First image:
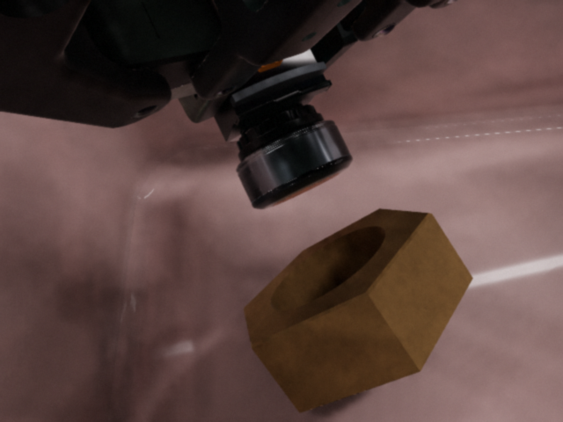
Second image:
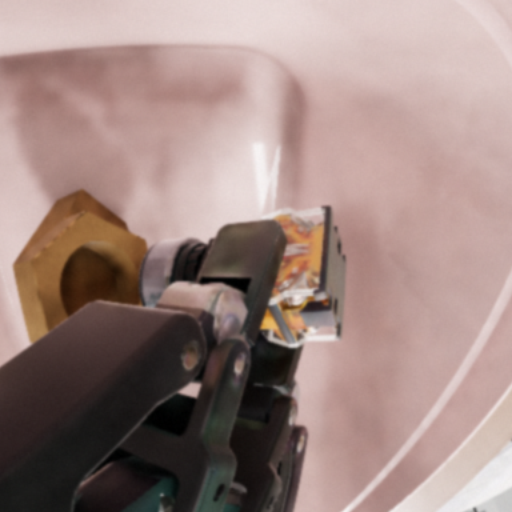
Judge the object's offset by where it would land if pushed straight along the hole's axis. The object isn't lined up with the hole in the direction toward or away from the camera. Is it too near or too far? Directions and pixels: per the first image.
Too far

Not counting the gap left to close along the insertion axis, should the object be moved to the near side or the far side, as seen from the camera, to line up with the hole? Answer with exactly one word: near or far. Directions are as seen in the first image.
near

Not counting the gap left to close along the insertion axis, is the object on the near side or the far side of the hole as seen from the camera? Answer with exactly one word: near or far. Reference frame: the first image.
far

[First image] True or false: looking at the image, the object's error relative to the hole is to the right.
True

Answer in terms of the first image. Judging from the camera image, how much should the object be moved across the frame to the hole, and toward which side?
7.9 mm toward the left

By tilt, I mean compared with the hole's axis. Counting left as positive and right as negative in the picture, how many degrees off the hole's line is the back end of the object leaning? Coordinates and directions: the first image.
-8°

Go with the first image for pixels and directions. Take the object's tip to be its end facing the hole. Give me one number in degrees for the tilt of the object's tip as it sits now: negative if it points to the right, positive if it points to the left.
+8°

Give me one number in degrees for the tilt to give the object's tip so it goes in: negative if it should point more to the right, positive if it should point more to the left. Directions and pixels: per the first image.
-8°

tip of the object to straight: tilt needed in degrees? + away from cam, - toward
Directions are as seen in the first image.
+8°
